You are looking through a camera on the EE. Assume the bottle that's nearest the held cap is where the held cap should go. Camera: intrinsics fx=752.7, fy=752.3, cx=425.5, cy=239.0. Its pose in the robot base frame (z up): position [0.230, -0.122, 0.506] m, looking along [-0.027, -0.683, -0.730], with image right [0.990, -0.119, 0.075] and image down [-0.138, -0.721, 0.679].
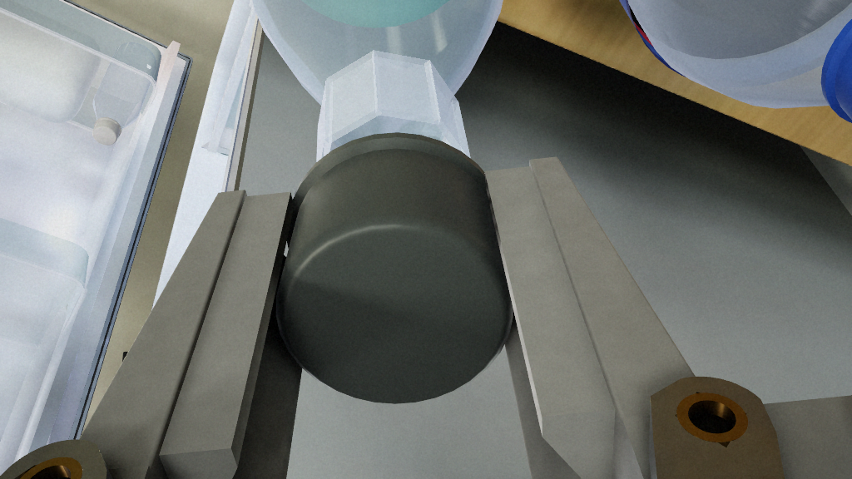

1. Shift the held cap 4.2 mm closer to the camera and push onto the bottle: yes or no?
No. That move goes the wrong way. Swing the held cap's back end 3 degrees right and 12 degrees farther from the camera, pivoting on its leading end. Shift the held cap 4.2 mm farther from the camera. Then guide it straight on.
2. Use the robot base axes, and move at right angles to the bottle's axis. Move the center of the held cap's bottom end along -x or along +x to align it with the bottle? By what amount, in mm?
-x, 0.3 mm
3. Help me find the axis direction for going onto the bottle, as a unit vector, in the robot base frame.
[0.00, 0.00, -1.00]
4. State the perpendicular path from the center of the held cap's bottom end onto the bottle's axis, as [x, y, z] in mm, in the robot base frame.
[-0.3, -4.2, 0.0]
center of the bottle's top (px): [393, 174]
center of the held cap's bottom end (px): [397, 233]
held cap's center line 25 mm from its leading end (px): [395, 320]
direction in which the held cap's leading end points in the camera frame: [-0.02, -0.51, 0.86]
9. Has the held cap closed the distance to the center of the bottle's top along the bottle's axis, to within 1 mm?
no
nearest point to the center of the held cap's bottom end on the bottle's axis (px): [398, 250]
